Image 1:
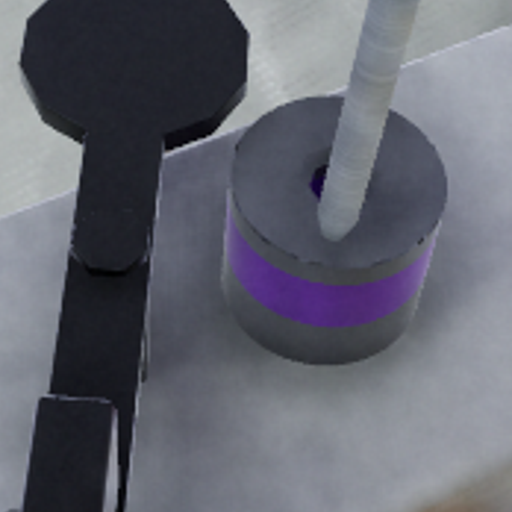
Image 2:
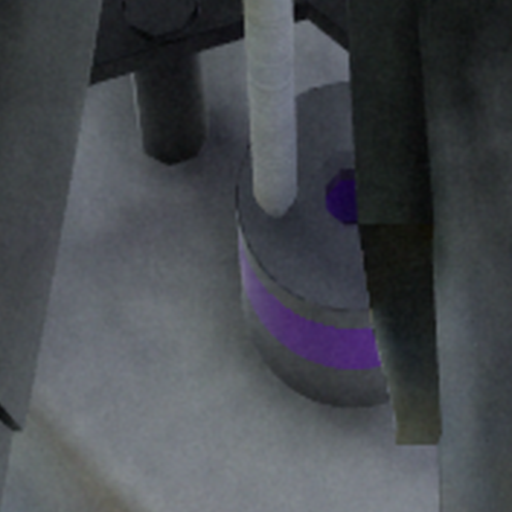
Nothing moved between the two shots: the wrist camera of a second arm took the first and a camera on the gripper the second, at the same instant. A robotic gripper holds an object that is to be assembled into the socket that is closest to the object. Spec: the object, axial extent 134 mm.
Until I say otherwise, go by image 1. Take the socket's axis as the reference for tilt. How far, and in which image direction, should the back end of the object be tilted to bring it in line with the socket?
3° to the left
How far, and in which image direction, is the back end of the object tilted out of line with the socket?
3° to the right
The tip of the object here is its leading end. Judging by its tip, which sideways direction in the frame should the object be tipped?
Right
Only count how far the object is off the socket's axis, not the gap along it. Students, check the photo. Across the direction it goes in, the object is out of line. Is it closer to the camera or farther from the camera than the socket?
Closer
